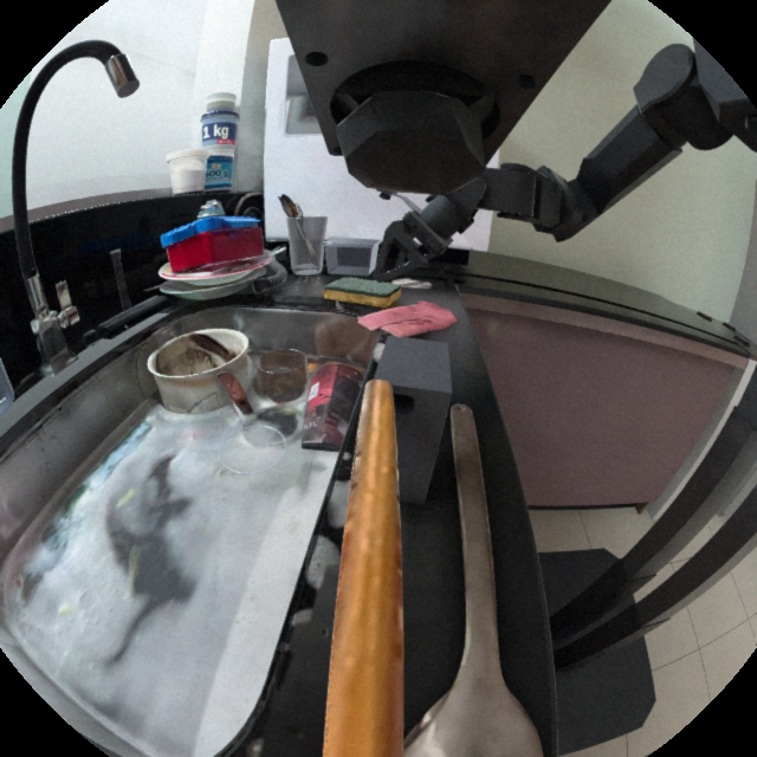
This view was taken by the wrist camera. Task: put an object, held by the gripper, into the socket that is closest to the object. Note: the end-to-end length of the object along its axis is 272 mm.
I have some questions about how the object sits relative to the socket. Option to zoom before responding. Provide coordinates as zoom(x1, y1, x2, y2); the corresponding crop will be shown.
zoom(260, 300, 440, 480)
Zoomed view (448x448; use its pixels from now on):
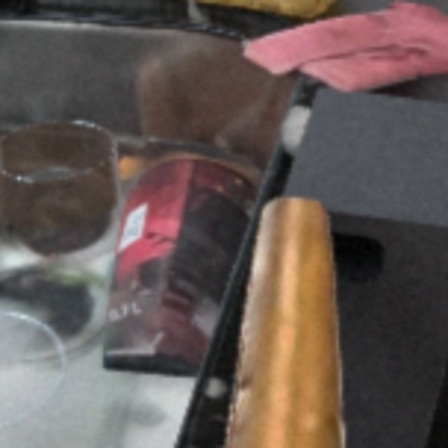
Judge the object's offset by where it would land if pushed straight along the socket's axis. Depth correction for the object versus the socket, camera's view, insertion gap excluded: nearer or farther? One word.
farther
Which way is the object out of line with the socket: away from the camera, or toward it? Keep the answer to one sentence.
It is out of line toward the camera.
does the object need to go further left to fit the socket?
no
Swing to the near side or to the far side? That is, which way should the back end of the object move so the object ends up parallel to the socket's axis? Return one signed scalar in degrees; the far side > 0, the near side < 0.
-4
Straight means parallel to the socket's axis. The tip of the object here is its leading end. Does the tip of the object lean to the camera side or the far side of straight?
It leans to the camera side, by 4°.
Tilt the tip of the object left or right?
Right
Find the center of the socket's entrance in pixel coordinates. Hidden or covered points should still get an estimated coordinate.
[343, 257]
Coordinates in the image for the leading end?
[294, 216]
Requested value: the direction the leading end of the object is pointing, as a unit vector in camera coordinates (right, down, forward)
[0.02, -0.58, 0.82]
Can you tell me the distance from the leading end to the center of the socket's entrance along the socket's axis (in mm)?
4.6 mm
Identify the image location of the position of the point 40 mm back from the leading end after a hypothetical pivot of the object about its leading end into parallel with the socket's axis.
[245, 383]
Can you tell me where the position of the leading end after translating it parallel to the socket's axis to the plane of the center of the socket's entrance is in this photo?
[298, 202]
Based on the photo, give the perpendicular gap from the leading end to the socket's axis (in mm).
13.2 mm
